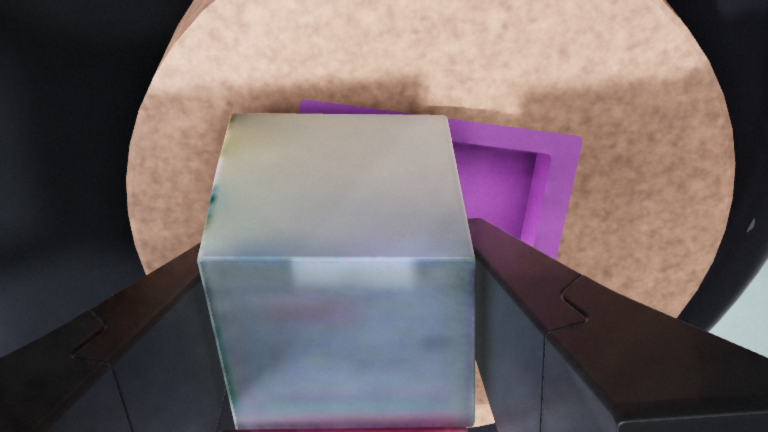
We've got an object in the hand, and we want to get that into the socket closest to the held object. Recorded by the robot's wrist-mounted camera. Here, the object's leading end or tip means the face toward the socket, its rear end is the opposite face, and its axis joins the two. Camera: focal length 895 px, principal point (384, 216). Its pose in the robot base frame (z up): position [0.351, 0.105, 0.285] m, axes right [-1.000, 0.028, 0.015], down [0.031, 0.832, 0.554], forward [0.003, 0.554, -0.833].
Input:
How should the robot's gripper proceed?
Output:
Roll the object 7.3° clockwise, as seen from its rear end. Shift the object 15.5 mm right and 10.1 mm away from the camera. Then guide it straight in.
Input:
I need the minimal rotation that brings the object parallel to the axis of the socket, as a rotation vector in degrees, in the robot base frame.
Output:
[0, 1, 0]
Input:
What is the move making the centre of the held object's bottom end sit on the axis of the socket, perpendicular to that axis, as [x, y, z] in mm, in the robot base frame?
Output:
[-15.6, 10.0, 0.0]
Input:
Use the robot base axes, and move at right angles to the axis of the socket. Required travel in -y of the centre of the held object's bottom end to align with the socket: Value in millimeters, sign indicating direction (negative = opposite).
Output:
-10.0
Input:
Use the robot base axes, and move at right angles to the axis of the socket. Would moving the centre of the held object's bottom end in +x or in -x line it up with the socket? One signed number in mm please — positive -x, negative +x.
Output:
15.6
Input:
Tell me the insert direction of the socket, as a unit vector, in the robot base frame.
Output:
[0.00, 0.00, -1.00]
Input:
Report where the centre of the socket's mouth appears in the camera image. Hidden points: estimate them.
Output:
(430, 223)
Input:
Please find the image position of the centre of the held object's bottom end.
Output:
(346, 192)
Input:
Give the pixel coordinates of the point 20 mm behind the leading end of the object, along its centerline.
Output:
(345, 257)
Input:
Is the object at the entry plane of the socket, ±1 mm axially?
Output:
No
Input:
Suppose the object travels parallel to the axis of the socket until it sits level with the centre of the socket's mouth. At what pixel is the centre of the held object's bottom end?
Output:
(346, 181)
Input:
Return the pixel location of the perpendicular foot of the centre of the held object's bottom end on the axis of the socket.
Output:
(431, 235)
